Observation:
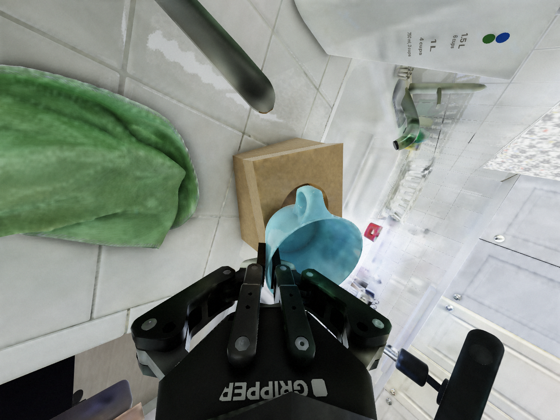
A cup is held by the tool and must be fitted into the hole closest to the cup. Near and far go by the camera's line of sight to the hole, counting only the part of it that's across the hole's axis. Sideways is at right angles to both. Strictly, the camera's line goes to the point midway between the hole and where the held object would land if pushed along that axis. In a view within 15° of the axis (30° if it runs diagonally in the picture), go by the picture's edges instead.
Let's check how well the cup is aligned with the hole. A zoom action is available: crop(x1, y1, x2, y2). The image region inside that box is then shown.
crop(200, 140, 370, 310)
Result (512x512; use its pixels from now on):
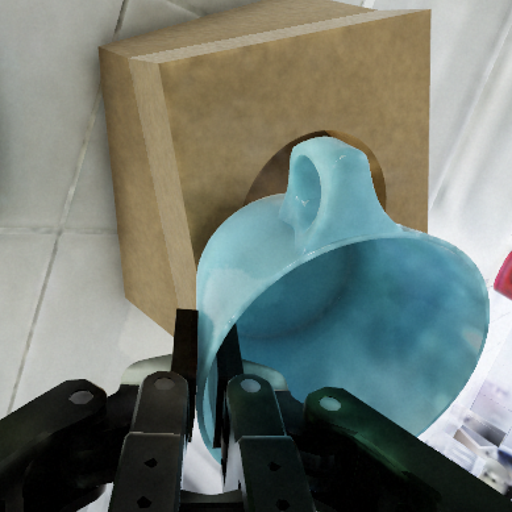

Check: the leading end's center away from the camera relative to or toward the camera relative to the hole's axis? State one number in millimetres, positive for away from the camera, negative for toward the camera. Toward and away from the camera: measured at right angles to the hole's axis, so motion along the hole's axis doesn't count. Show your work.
Leading end at (275, 266), hole at (317, 222)
Gap along the axis ≈ 9.6 mm
Pushed straight in, it lands at (263, 257)
Its miss has a component of 28.6 px toward the camera
Scale that way ≈ 1.77 px/mm
Offset = 28.6 / 1.77 = 16.2 mm
Answer: -16.2

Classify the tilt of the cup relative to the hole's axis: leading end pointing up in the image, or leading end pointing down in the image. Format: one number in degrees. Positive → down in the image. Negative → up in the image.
-13

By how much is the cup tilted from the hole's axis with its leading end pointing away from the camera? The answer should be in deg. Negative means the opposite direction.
5
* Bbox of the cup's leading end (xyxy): [196, 191, 349, 332]
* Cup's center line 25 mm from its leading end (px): (300, 302)
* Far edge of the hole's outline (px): (370, 256)
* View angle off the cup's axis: 40°
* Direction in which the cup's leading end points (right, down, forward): [-0.31, -0.44, 0.84]
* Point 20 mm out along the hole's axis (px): (347, 237)
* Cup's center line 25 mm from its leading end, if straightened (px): (313, 292)
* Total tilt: 14°
